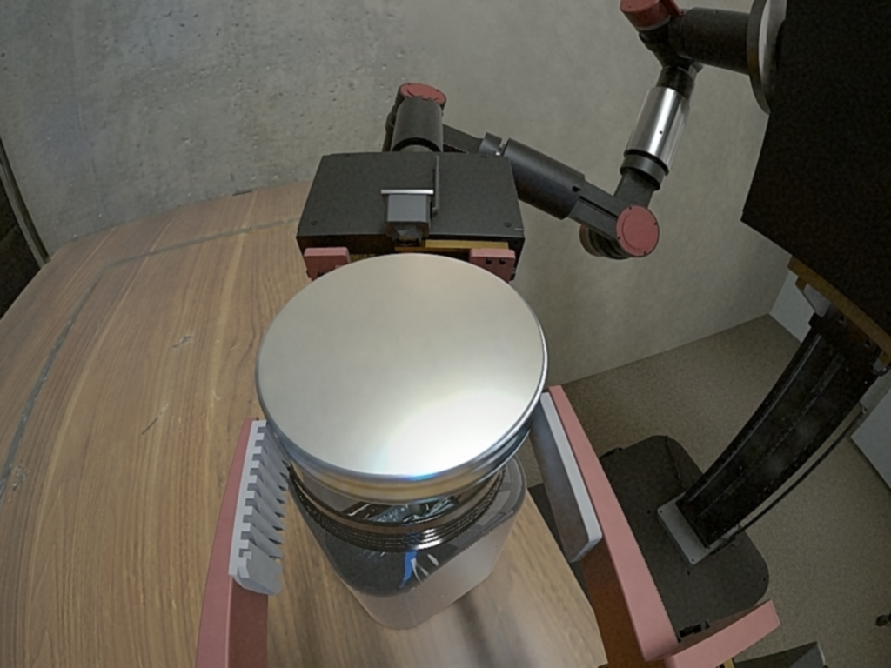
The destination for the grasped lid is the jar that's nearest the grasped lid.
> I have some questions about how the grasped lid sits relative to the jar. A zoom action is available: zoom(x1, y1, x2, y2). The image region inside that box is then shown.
zoom(190, 270, 570, 650)
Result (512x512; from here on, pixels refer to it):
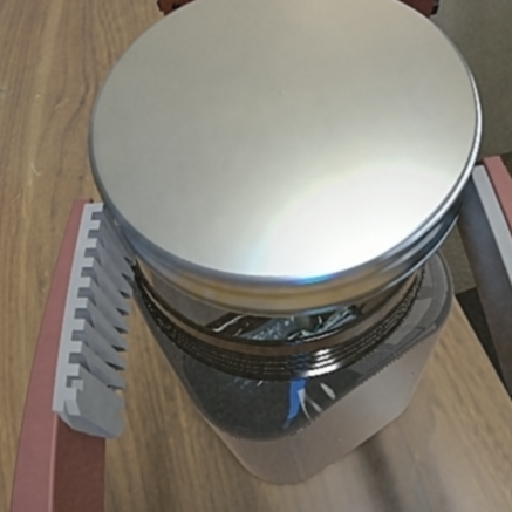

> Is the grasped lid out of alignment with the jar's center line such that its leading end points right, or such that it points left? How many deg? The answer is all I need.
3° right

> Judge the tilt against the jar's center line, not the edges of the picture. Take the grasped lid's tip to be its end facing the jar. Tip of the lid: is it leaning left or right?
Right.

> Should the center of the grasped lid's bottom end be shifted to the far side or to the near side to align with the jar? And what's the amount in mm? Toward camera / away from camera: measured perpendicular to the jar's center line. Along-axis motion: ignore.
2 mm to the near side

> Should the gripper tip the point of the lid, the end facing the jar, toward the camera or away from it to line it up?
Toward the camera

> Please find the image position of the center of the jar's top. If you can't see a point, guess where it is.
(274, 201)

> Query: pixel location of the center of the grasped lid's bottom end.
(286, 141)

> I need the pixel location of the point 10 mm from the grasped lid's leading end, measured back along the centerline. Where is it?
(282, 112)

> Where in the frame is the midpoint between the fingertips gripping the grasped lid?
(289, 215)

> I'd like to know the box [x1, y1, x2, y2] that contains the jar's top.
[126, 101, 429, 345]

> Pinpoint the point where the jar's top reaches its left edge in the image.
(124, 210)

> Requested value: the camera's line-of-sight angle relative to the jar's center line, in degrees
38

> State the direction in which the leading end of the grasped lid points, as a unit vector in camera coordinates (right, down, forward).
[0.00, 0.69, 0.73]

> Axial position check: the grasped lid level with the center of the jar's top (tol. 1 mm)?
no

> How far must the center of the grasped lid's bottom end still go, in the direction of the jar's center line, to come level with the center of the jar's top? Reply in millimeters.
18 mm

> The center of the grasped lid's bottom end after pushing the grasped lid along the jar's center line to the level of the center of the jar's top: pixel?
(290, 193)
